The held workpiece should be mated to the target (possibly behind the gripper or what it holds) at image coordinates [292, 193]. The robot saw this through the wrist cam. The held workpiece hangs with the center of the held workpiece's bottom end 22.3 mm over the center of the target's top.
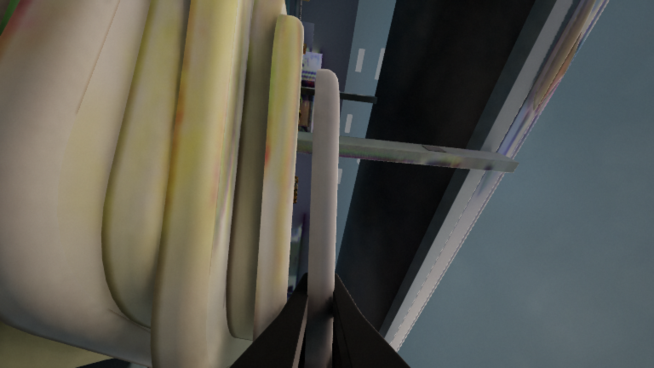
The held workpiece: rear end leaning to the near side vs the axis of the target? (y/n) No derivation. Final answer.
Yes
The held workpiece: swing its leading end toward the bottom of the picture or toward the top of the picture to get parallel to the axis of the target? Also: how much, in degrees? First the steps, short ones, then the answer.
Leading end at (315, 215)
10 mm back along its center line: (326, 215)
If it were straight, that would be at (326, 215)
The difference has a component of 0.2 px toward the top of the picture
At about 1.08 px/mm, that's 0.2 / 1.08 = 0.2 mm
Its rear end leans asin(0.2 / 10) = 1° that way, so its leading end points toward the bottom of the picture
=> 1 deg up
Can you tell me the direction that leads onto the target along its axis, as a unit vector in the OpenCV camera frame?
[-0.99, -0.06, -0.16]
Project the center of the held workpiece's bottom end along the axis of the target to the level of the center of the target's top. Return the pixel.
(291, 214)
